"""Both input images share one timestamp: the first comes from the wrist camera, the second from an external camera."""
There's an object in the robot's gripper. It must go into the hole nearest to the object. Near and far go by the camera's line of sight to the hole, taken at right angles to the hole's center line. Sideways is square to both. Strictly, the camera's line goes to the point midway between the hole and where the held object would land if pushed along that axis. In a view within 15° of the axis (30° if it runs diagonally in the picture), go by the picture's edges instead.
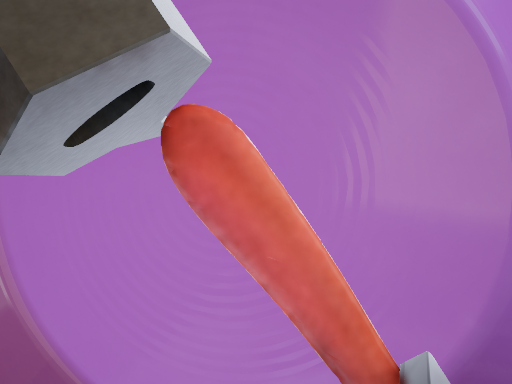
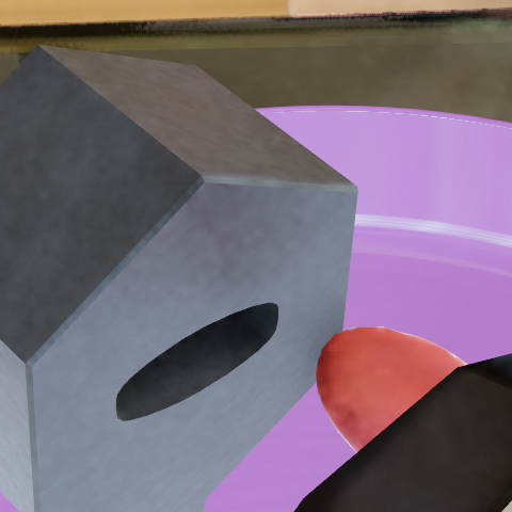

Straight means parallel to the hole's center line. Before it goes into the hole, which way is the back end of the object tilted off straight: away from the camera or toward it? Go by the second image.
The back end is tilted 5° away from the camera.
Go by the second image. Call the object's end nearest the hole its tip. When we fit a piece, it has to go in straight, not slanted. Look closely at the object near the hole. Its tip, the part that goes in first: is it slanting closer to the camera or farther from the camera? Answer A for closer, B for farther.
A
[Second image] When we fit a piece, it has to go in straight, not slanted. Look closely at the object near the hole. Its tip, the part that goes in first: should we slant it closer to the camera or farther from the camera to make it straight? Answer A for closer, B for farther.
B
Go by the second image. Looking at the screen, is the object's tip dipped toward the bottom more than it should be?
No
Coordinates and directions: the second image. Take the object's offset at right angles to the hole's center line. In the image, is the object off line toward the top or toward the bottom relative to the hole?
Toward the top
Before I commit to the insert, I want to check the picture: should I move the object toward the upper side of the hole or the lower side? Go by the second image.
Move it toward the lower side in the picture.
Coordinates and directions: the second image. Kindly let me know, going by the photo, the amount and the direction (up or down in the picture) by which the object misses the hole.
Up, 13 mm
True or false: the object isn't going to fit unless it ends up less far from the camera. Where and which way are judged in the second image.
True
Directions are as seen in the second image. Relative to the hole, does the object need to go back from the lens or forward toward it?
Forward toward the lens, 5 mm.
